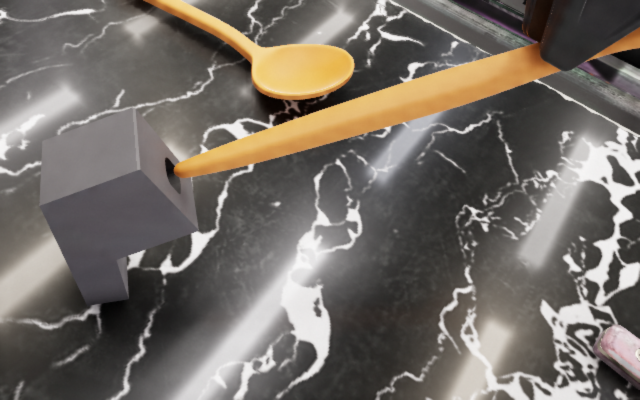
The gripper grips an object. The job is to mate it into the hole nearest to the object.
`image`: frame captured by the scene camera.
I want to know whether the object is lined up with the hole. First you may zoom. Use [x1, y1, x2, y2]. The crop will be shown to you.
[120, 110, 270, 260]
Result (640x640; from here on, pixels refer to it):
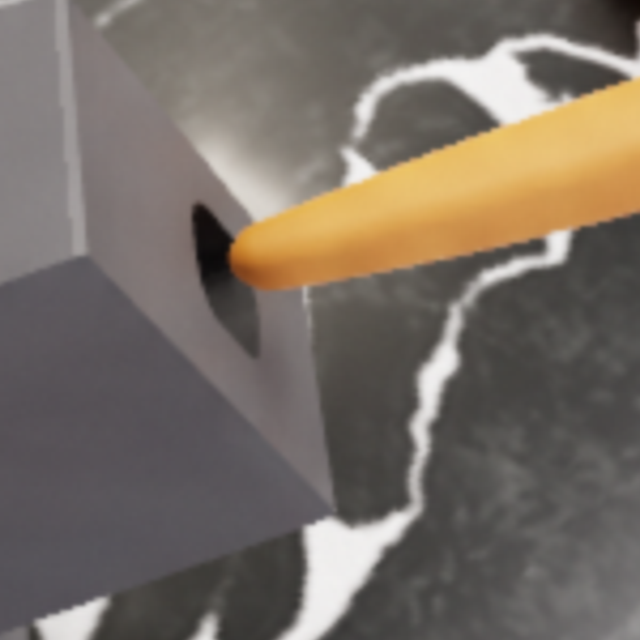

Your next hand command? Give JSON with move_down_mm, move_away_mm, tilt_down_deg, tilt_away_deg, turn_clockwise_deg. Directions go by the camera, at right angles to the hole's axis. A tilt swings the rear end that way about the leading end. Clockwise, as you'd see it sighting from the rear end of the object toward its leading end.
{"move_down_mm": 0.8, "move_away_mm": 1.3, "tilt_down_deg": -3, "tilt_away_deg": -2, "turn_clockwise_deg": 0}

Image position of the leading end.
[231, 266]

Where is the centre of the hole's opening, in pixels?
[228, 281]

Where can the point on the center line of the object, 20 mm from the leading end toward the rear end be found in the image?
[541, 171]

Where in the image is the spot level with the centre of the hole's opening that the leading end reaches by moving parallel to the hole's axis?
[217, 272]
